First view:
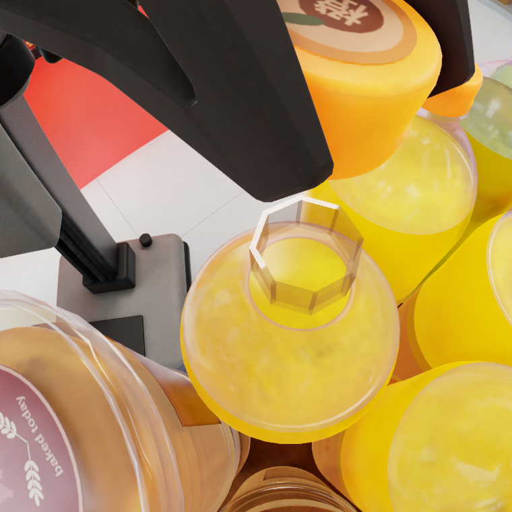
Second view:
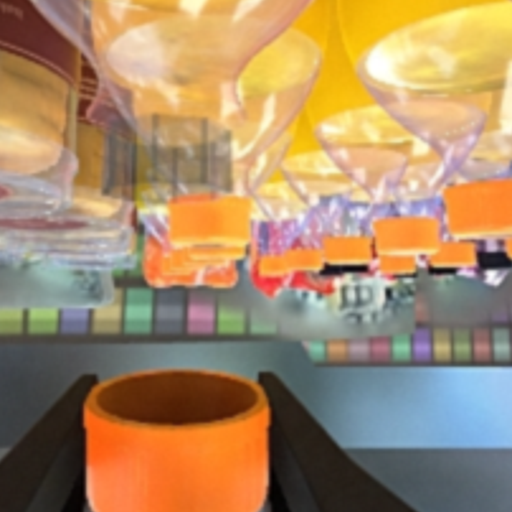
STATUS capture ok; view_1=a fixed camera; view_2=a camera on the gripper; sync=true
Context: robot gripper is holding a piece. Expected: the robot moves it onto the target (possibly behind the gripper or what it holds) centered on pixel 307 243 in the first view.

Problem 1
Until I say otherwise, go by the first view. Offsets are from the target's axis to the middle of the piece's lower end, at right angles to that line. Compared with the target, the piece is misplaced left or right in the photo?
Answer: Left
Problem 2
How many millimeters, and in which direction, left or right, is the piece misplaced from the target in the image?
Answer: 3.9 mm, left
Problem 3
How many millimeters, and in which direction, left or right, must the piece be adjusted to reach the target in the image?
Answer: 3.9 mm, right
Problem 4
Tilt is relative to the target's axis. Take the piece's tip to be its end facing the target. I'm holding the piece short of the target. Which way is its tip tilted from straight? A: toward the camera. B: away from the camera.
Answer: B
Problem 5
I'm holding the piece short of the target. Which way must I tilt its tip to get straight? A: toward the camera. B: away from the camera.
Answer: A
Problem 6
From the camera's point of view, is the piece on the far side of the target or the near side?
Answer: The far side
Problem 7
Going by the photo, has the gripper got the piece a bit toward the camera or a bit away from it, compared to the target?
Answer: A bit away from the camera, 6.6 mm.
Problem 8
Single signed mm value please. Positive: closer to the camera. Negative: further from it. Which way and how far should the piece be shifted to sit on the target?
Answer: 6.6
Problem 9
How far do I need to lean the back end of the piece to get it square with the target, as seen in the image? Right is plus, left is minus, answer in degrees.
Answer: -7°
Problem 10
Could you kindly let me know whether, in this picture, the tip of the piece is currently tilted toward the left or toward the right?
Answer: The tip is tilted toward the left.
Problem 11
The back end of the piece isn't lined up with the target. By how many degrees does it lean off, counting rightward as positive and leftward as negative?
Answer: +7°
